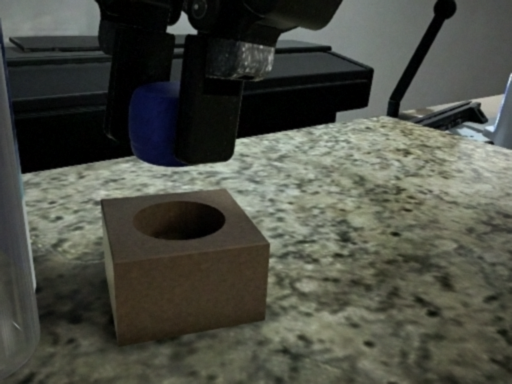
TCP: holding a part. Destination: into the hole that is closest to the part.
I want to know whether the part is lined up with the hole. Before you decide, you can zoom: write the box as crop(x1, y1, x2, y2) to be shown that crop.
crop(70, 60, 320, 310)
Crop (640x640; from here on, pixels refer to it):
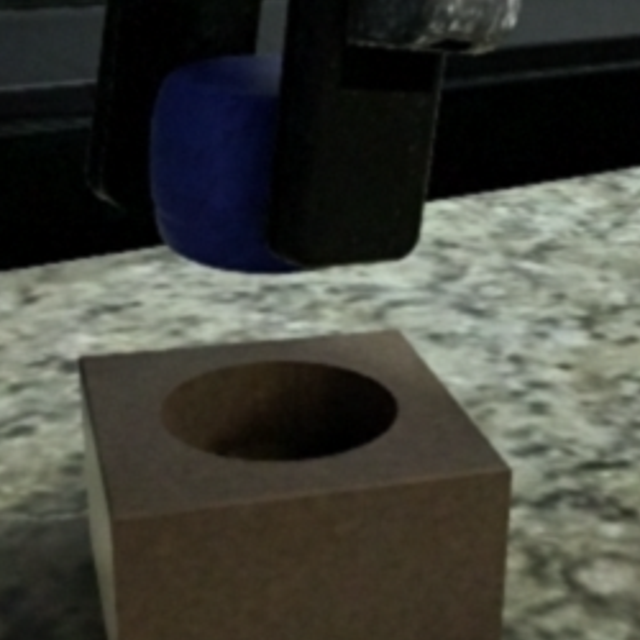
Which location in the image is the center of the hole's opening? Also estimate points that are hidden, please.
(280,407)
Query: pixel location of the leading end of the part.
(273,240)
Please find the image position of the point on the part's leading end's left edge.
(161,240)
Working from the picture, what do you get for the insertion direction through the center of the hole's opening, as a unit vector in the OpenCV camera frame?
[-0.05, 0.93, 0.37]
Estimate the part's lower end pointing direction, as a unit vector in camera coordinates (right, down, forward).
[-0.04, 0.92, 0.39]
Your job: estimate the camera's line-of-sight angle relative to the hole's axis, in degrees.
65.0
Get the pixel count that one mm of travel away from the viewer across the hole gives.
3.1
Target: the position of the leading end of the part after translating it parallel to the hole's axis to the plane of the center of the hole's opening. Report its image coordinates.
(274,385)
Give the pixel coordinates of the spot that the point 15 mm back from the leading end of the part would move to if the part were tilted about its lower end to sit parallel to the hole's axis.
(272,131)
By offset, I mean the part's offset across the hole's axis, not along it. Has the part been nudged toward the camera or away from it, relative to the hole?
Away from it
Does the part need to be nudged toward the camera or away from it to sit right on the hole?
Toward it
